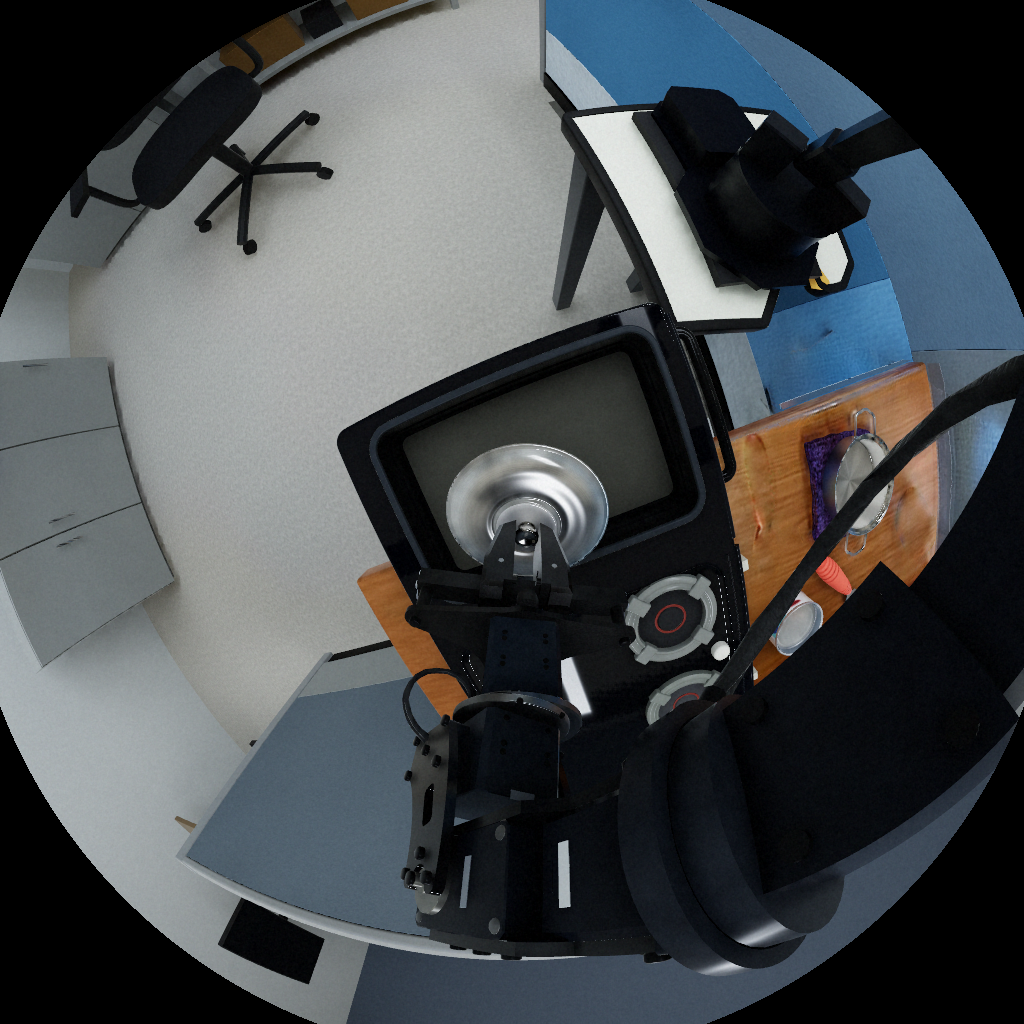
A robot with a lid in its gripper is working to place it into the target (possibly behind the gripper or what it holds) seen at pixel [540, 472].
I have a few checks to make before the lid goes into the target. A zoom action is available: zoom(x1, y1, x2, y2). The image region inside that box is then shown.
zoom(230, 250, 860, 880)
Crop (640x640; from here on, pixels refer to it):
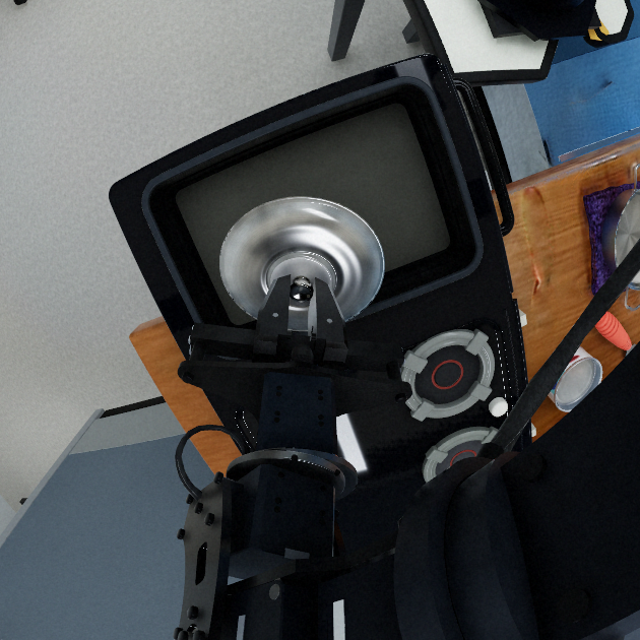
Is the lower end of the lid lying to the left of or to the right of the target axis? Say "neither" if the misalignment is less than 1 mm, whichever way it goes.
Left
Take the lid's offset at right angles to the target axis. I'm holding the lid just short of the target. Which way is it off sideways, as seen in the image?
Left.
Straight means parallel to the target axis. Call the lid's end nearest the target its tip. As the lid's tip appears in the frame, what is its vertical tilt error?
Tip tilted up
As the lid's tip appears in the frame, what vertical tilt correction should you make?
Tip tilted down
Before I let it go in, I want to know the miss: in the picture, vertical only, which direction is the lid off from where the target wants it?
Down
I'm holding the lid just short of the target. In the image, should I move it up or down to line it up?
up
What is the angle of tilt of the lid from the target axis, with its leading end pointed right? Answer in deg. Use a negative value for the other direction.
0
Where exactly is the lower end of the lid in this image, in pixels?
[301, 271]
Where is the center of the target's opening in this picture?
[315, 225]
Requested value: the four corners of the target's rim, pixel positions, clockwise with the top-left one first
[140, 192], [421, 77], [481, 263], [219, 359]
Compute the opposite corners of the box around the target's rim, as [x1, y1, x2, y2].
[140, 77, 481, 359]
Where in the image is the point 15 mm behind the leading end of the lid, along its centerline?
[301, 287]
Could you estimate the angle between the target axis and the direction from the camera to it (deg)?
9°
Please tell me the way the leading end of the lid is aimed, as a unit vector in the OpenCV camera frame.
[0.05, -0.58, 0.81]
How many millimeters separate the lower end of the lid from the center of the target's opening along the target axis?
Can't tell exactly when looking along the axis: about 40 to 68 mm. A side view would settle it.
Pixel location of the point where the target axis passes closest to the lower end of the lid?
[316, 239]
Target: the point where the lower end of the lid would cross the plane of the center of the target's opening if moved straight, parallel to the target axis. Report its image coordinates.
[303, 252]
